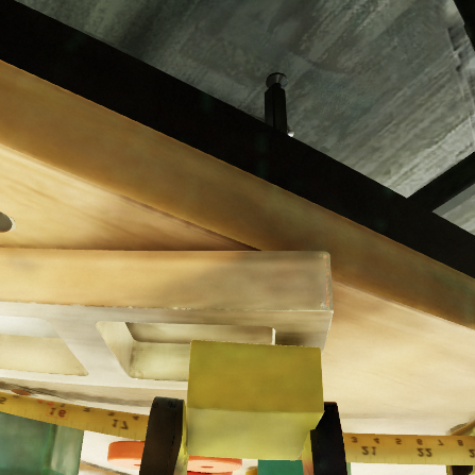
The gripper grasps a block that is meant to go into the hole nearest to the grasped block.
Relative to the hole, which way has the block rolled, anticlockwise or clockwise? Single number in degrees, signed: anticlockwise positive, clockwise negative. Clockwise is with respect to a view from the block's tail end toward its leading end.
-7
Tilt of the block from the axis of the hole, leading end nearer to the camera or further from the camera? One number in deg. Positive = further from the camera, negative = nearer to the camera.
7
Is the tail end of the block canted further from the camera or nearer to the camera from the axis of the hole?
Nearer
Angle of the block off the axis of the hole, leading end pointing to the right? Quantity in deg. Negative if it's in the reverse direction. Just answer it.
0
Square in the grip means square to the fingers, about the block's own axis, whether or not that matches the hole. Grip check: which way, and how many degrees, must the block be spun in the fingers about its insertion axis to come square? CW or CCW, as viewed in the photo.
CCW 6°
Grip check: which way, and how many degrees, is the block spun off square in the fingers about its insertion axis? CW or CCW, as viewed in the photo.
CW 6°
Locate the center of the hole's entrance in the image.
(192, 356)
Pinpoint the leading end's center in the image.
(249, 375)
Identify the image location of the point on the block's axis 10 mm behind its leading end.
(248, 414)
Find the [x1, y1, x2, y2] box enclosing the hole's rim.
[92, 319, 275, 382]
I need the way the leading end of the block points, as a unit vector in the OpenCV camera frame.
[0.01, -0.70, 0.71]
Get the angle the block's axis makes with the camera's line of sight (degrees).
63
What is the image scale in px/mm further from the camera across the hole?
1.5
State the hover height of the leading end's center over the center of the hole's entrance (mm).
5
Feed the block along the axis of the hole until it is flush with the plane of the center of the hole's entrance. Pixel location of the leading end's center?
(249, 357)
